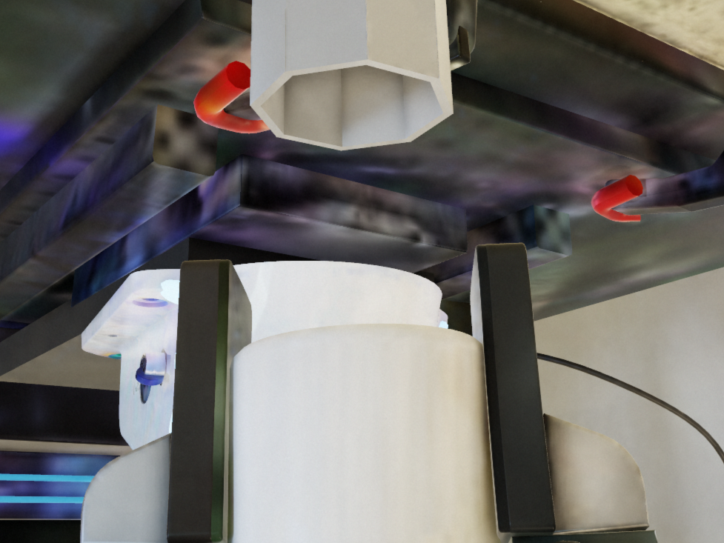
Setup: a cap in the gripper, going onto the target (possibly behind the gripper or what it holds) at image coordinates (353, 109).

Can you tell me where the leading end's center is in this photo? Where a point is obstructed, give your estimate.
[359, 350]
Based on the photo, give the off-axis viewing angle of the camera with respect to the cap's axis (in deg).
77.2
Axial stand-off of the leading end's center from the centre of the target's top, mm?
35 mm
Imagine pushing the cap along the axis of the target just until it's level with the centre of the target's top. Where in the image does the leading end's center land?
[354, 121]
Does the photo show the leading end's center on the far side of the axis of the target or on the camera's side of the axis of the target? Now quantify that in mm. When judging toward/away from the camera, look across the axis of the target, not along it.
4 mm to the far side
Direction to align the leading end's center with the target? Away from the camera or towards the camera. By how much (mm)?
4 mm towards
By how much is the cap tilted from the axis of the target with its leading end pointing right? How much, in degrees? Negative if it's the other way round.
-1.1
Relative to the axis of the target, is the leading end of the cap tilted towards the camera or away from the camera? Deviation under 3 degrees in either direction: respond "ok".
ok
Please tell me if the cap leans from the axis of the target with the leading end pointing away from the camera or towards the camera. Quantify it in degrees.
1.2 degrees away
